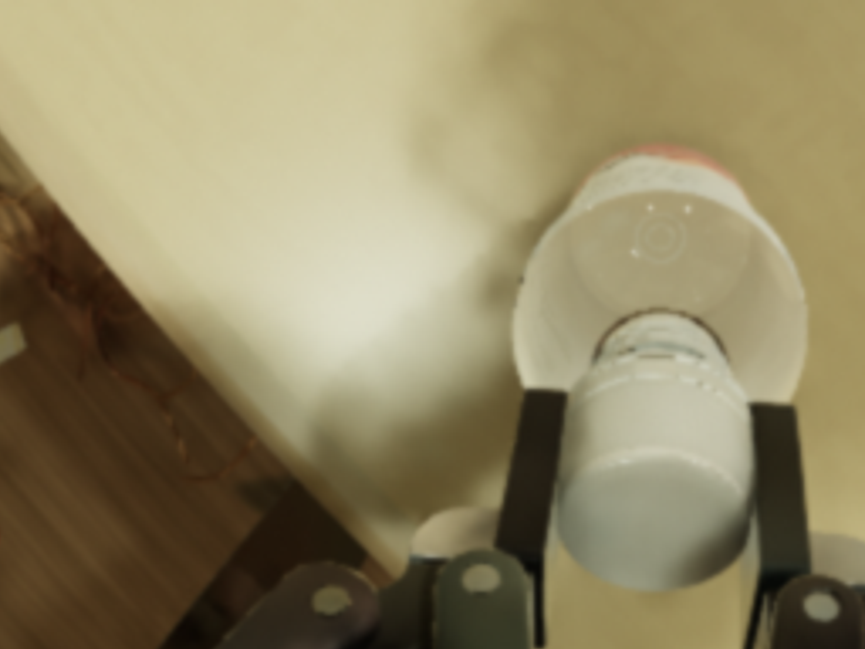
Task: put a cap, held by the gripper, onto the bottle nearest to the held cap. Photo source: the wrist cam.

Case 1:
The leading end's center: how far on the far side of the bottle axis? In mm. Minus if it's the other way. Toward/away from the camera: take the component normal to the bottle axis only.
+1
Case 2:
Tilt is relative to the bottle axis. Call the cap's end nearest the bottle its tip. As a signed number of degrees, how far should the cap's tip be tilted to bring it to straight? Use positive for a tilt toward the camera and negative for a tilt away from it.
-20°
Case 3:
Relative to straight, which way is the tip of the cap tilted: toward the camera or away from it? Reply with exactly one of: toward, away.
toward
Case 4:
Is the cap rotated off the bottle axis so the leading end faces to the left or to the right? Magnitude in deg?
2 degrees right
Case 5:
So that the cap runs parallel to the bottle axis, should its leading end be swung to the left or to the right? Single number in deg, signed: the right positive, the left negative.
-2
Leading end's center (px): [658, 428]
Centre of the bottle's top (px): [659, 412]
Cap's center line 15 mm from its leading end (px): [655, 490]
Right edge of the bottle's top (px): [734, 412]
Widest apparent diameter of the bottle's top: 146 px
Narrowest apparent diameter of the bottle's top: 138 px
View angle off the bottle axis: 18 degrees
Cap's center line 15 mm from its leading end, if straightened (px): [658, 461]
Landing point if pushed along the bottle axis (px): [658, 415]
